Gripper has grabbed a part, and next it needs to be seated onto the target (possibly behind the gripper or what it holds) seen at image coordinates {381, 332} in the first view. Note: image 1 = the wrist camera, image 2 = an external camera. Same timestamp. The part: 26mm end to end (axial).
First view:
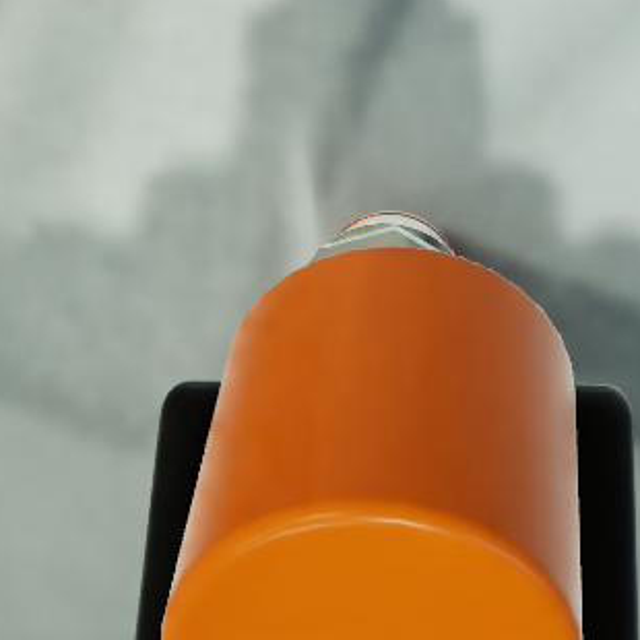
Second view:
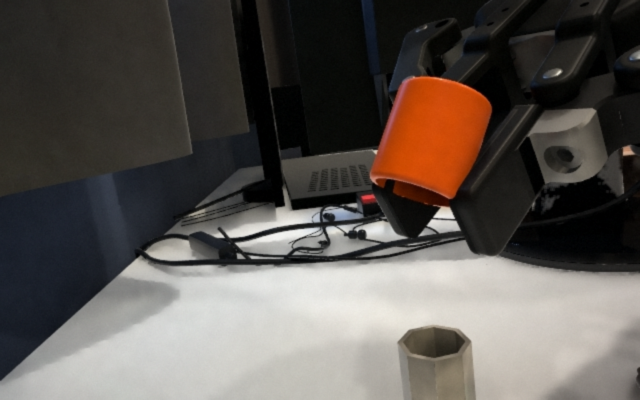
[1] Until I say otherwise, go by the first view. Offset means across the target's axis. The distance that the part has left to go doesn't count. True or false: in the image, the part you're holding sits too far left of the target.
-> False

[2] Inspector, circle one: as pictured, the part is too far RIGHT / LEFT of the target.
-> Right

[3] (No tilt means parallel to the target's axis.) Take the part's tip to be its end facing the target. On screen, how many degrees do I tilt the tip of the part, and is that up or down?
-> 32°, down

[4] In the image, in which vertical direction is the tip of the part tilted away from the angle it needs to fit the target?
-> Up

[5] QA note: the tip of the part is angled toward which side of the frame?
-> Right

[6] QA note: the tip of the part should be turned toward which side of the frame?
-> Left
